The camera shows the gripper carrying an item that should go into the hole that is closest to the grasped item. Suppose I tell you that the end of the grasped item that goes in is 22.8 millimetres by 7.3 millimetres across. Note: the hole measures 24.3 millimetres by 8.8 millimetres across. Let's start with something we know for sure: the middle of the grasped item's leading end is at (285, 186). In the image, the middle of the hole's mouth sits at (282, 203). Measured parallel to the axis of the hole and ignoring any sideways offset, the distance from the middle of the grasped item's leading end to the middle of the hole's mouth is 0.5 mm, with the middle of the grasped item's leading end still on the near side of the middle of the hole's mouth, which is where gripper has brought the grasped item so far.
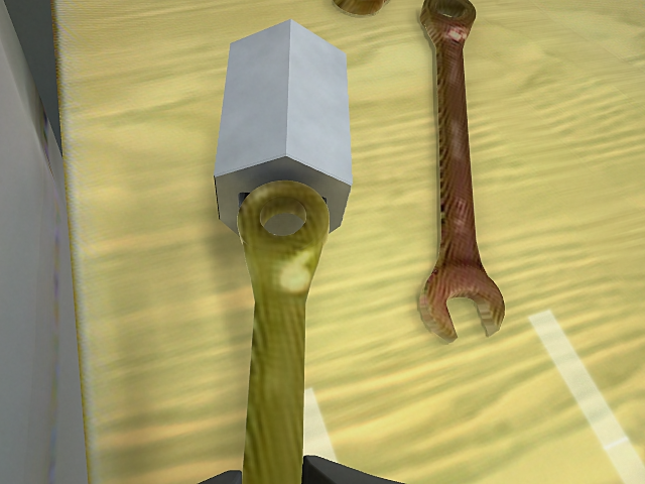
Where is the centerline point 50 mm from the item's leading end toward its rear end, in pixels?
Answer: (278, 376)
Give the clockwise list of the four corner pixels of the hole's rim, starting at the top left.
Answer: (237, 191), (327, 197), (323, 214), (238, 210)
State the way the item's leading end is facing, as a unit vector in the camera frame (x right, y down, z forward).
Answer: [-0.01, -0.86, 0.52]
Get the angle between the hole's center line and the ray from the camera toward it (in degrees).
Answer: 56 deg
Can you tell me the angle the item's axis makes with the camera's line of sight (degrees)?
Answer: 53 deg
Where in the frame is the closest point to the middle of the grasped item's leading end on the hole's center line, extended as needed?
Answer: (282, 205)
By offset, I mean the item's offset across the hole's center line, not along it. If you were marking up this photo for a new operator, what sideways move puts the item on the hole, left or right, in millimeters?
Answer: Left, 1 mm
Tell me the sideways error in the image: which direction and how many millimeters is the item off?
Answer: Right, 1 mm
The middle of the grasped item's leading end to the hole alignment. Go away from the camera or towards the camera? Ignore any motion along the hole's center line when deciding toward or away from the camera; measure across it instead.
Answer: away
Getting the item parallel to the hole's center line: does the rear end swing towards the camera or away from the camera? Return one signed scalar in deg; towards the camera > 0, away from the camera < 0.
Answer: -1
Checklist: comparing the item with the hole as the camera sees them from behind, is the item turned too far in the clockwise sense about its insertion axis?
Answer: No
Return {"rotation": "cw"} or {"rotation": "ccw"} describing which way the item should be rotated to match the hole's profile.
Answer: {"rotation": "cw"}
